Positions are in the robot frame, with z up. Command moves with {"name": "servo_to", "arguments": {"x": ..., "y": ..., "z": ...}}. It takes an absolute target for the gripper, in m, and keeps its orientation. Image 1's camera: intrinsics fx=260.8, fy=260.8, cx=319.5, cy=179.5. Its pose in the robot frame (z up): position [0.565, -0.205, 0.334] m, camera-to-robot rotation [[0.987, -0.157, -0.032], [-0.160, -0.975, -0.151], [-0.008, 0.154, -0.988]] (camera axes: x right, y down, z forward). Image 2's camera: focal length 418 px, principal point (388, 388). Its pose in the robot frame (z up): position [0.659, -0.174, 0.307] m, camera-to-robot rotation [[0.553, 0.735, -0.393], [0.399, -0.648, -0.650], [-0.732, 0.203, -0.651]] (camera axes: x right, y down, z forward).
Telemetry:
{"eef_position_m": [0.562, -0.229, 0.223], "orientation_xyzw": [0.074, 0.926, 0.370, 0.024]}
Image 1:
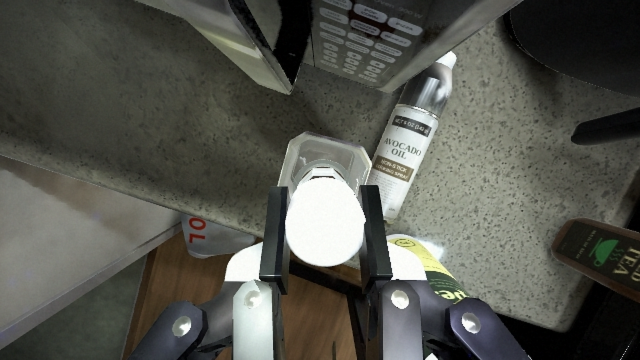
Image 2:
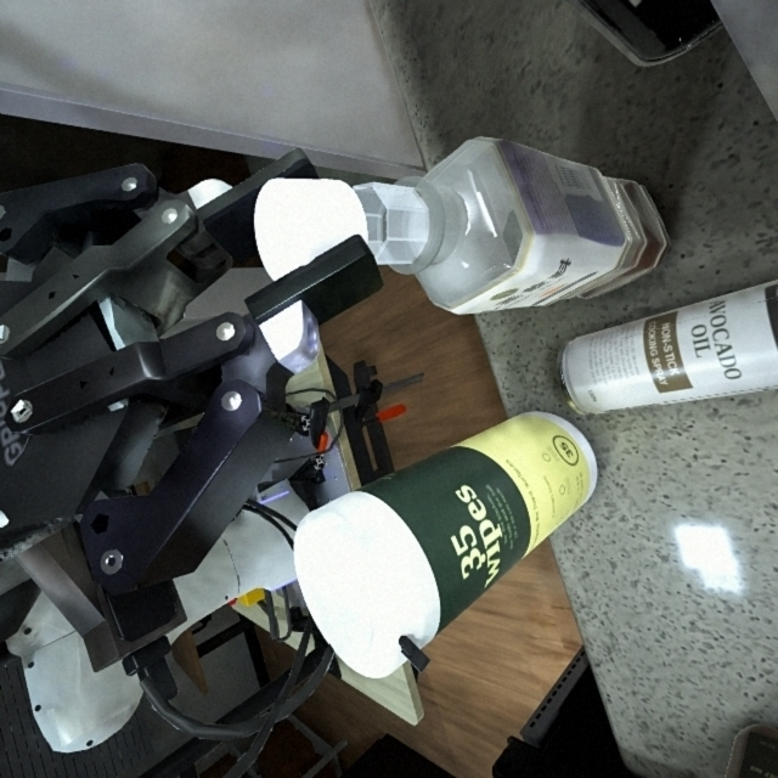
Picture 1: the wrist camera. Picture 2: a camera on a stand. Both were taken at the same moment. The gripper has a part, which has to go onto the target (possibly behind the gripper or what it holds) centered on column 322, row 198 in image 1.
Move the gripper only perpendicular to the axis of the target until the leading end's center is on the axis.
{"name": "servo_to", "arguments": {"x": 0.562, "y": -0.225, "z": 0.223}}
